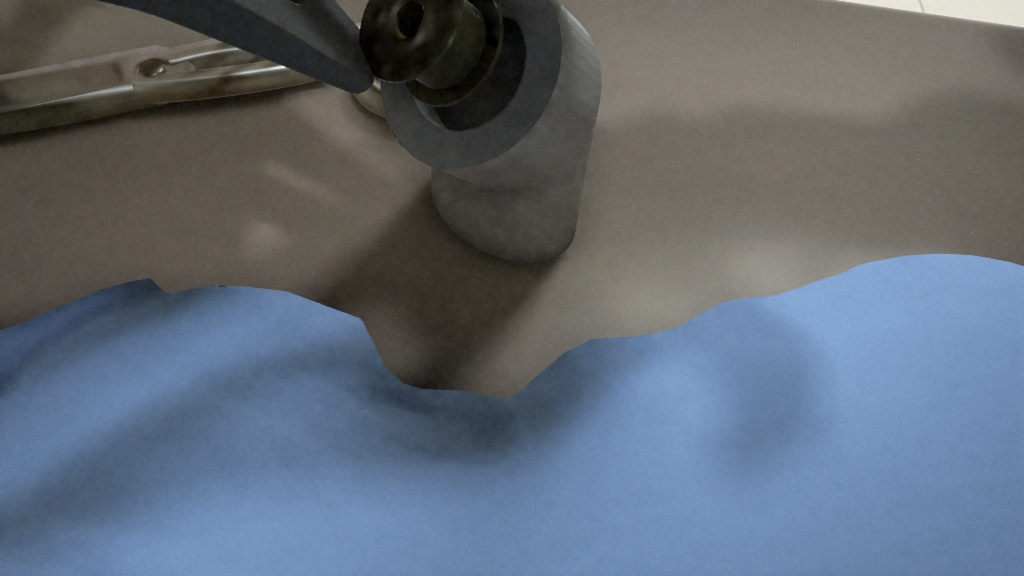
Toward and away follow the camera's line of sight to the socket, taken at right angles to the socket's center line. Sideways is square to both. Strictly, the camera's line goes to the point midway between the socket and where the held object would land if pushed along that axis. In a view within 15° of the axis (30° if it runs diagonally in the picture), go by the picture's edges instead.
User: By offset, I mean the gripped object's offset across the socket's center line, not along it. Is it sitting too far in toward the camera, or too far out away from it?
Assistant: Too far out away from it
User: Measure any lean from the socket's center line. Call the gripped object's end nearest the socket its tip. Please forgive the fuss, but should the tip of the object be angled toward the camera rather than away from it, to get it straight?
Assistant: No
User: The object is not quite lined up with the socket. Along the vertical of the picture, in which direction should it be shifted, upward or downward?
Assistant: Downward
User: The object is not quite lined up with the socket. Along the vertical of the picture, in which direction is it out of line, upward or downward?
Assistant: Upward
